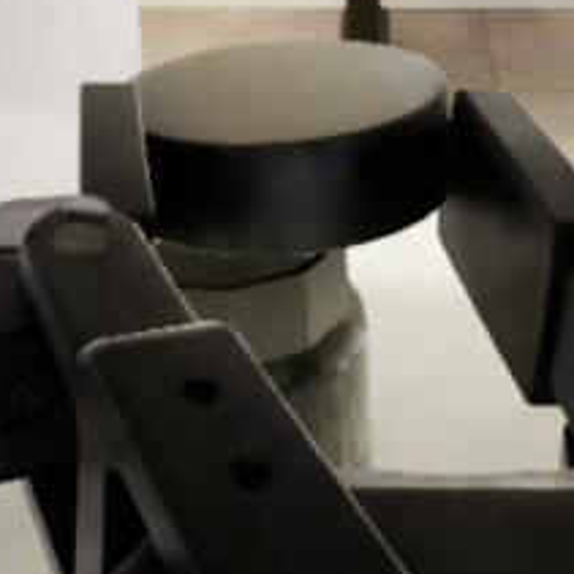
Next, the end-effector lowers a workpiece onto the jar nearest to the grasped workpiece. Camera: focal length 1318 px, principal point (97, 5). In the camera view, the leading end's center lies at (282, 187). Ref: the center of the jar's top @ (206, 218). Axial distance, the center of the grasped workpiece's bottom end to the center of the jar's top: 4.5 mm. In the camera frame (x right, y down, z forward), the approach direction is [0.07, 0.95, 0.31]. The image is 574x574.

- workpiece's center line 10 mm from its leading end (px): (275, 117)
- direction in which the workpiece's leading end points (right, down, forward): [0.12, 0.96, 0.24]
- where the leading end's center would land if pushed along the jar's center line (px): (282, 217)
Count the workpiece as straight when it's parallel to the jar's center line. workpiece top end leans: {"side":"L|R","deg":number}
{"side":"L","deg":3}
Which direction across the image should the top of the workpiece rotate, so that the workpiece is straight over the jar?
Right
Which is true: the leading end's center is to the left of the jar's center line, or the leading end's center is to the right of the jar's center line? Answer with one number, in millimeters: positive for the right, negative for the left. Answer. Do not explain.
10.3
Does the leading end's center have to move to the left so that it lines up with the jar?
yes
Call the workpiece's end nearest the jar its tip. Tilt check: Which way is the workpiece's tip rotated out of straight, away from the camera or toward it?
The tip is rotated 4° toward the camera.
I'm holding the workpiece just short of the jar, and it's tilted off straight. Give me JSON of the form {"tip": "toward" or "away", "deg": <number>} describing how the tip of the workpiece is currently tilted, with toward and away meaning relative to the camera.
{"tip": "toward", "deg": 4}
